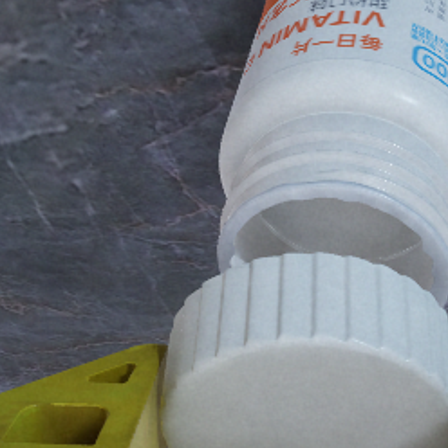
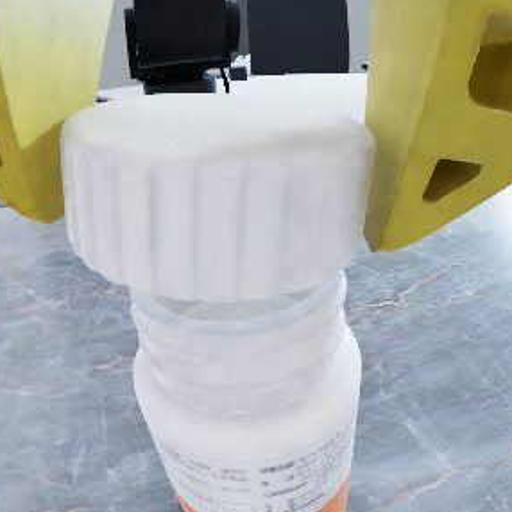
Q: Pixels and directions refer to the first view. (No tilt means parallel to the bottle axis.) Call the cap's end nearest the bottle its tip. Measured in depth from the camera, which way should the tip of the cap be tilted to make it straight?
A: Toward the camera
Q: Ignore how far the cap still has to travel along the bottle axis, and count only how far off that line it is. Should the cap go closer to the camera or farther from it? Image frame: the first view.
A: Closer
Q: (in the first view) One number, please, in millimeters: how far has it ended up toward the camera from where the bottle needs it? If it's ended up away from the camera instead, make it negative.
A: -5.7 mm
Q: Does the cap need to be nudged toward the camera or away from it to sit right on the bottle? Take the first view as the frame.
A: Toward it
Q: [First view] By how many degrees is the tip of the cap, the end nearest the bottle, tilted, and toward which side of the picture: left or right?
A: 7° to the left
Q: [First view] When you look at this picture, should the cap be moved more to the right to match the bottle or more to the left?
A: right
